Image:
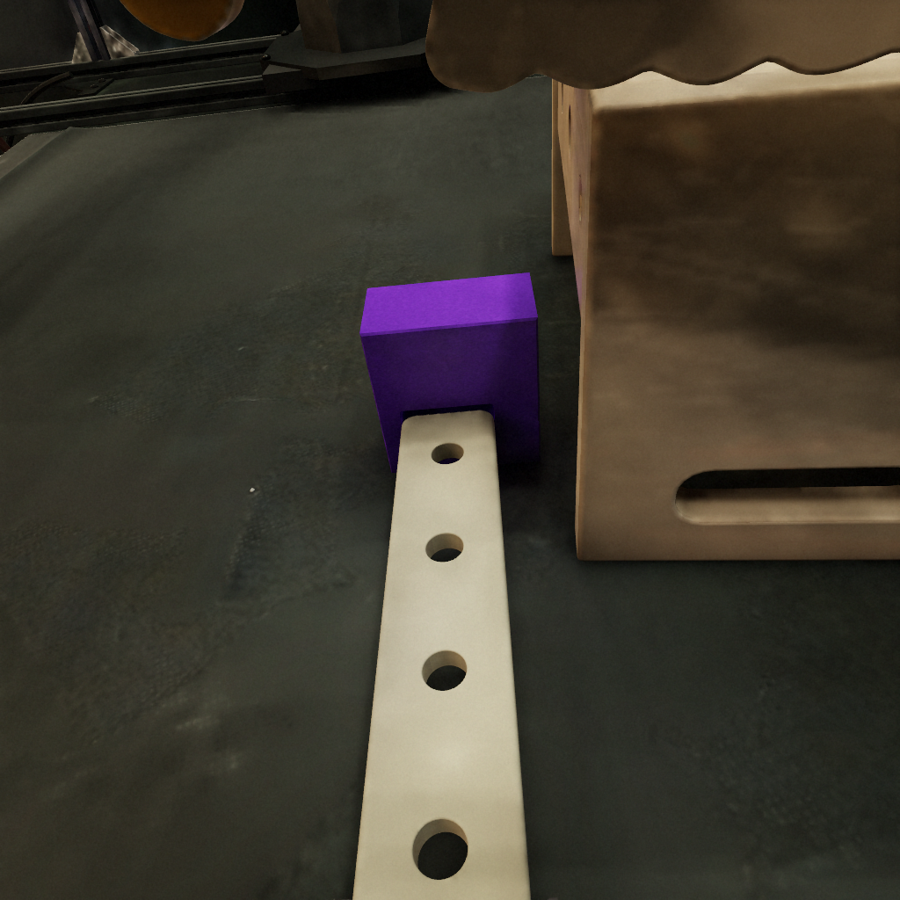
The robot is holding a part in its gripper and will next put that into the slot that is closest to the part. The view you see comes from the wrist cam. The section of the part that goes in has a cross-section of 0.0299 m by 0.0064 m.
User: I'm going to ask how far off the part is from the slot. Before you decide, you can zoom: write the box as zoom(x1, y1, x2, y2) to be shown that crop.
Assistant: zoom(280, 240, 740, 700)
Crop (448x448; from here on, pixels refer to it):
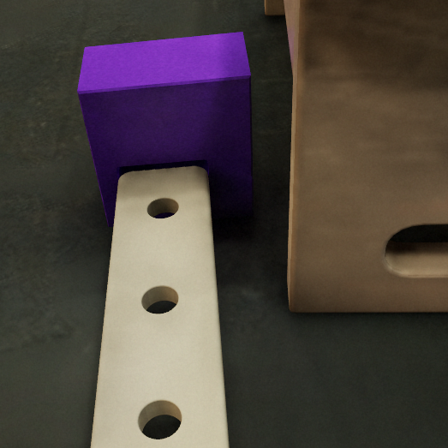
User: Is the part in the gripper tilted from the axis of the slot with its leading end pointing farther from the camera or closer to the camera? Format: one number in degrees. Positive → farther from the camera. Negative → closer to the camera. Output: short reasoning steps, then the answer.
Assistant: Leading end at (162, 174)
50 mm back along its center line: (161, 282)
If it were straight, that would be at (162, 288)
The difference has a component of 6.0 px closer to the camera
At about 2.34 px/mm, that's 6.0 / 2.34 = 2.6 mm
Its rear end leans asin(2.6 / 50) = 3° that way, so its leading end points farther from the camera
=> 3
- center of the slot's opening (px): (162, 171)
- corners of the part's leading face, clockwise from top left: (122, 170), (201, 162), (202, 178), (125, 185)
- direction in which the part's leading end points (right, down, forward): [0.01, -0.64, 0.77]
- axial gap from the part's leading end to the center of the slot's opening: 1.0 mm
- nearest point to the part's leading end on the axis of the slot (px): (162, 173)
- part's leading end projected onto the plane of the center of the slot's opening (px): (162, 172)
